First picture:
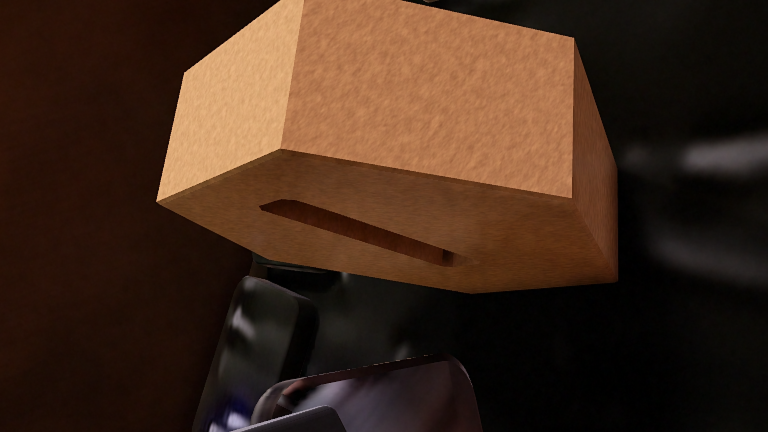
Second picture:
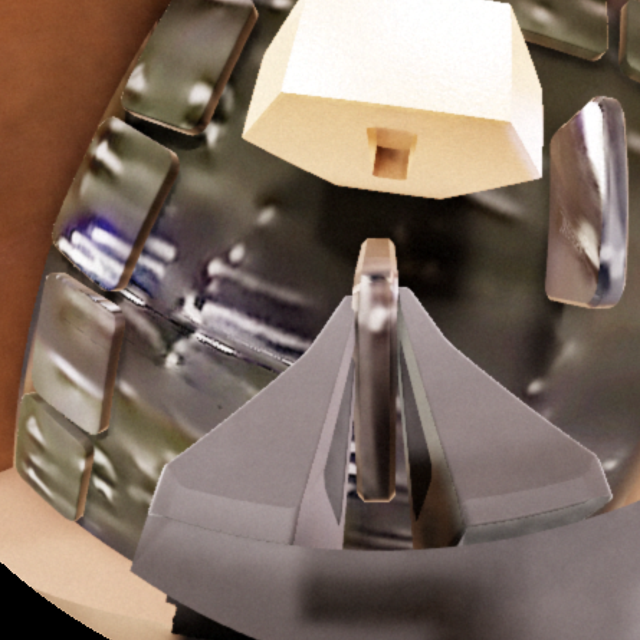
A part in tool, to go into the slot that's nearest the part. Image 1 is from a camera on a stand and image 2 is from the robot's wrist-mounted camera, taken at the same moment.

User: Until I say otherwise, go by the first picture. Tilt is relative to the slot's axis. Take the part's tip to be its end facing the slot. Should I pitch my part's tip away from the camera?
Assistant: Yes.
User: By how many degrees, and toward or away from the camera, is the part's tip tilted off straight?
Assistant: 3 degrees, toward the camera.
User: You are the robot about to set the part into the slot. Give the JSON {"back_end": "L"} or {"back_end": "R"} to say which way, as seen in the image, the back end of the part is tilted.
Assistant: {"back_end": "R"}
